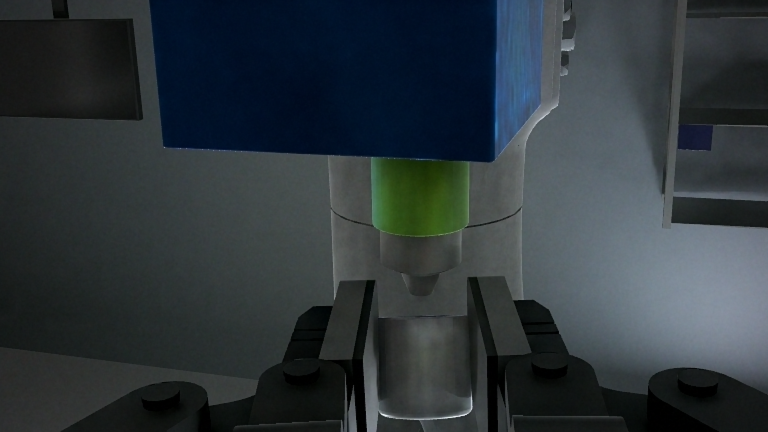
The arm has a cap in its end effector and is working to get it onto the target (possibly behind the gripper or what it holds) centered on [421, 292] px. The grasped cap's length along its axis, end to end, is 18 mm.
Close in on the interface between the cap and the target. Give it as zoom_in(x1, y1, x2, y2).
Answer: zoom_in(340, 242, 530, 432)
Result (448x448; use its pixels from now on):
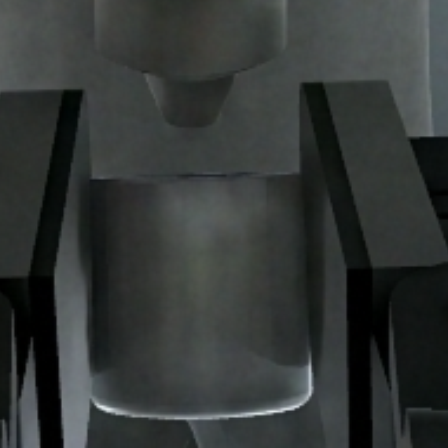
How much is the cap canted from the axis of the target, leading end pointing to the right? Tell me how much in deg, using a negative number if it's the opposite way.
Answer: -1
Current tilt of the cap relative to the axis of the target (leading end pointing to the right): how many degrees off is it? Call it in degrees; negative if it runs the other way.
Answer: -1
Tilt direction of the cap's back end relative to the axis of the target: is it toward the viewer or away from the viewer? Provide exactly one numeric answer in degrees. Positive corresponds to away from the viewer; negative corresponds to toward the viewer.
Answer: -22
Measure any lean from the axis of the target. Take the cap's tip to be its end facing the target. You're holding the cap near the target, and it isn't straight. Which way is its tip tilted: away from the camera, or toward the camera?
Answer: away
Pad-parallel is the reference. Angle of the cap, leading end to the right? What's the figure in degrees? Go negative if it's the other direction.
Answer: 0
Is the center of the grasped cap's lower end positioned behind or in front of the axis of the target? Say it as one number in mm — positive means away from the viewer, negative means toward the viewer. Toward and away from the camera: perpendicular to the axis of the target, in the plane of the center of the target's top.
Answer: 0
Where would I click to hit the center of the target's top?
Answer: [191, 117]
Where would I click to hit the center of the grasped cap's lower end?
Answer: [194, 175]
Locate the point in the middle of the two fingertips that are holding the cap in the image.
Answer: [198, 234]
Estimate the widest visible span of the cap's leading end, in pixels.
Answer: 219 px
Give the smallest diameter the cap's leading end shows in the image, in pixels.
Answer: 5 px
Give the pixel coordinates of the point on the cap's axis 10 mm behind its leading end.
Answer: [197, 299]
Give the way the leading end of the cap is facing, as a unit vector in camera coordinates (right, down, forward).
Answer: [-0.03, -0.99, 0.10]
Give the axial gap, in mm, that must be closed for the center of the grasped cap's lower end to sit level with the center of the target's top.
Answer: 5 mm
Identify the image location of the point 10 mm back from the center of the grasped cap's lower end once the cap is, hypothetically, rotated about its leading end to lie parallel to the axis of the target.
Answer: [195, 287]
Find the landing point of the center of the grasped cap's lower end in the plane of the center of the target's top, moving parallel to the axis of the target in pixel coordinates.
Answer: [193, 117]
